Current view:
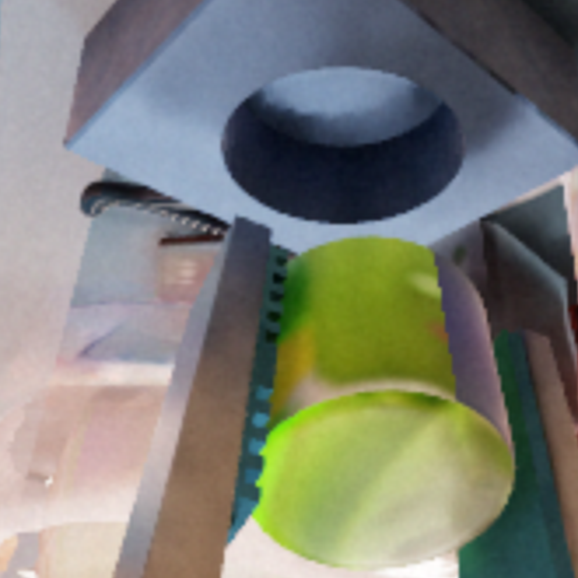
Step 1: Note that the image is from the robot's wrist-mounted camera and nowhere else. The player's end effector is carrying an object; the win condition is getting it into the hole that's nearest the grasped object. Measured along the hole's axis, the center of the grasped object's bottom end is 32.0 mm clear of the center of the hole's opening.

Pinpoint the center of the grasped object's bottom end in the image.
[366, 336]

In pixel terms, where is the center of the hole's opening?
[344, 157]

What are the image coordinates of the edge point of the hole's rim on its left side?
[222, 159]

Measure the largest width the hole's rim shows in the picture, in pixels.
245

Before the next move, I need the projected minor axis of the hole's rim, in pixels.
155

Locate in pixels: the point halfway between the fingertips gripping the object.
[372, 329]

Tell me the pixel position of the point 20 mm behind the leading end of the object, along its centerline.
[374, 418]

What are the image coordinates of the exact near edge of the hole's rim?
[340, 67]

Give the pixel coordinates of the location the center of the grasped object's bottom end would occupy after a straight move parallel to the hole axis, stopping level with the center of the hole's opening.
[362, 183]

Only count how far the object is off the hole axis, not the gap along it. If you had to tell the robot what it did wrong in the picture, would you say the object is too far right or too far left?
I'd say it's too far right.

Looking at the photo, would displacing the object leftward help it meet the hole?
Yes

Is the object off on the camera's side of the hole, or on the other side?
the other side

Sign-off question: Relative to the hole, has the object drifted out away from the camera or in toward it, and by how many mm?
Out away from the camera, 7.9 mm

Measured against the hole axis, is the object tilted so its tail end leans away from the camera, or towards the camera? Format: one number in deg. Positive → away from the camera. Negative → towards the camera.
-27

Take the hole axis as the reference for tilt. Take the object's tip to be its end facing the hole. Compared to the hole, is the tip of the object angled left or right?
Left.

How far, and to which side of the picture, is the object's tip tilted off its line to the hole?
2° to the left
